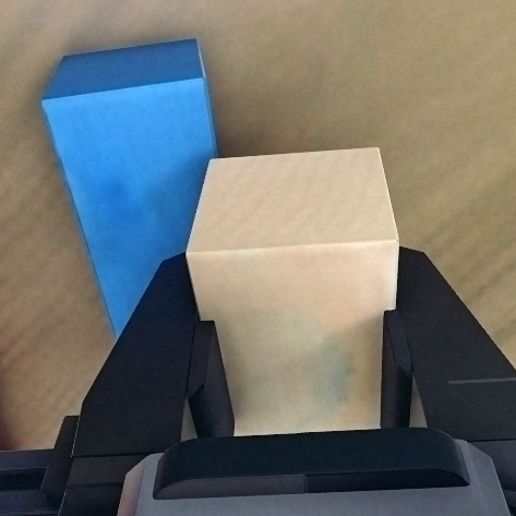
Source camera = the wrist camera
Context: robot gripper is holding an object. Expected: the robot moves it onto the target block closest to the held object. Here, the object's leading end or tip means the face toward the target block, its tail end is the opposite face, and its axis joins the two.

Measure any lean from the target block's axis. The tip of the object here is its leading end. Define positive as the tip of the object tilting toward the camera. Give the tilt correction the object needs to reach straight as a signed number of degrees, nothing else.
-3
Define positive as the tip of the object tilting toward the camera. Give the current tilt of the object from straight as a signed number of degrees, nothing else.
3
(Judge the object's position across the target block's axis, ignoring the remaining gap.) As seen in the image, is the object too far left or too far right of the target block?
Too far right
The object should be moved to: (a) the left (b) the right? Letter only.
a
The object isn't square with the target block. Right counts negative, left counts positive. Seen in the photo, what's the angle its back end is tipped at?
11°
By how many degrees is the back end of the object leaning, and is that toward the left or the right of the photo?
11°, toward the left.
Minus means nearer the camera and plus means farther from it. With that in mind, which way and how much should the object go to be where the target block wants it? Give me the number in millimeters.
-14 mm
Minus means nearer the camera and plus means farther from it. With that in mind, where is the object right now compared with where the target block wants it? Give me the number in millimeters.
+14 mm
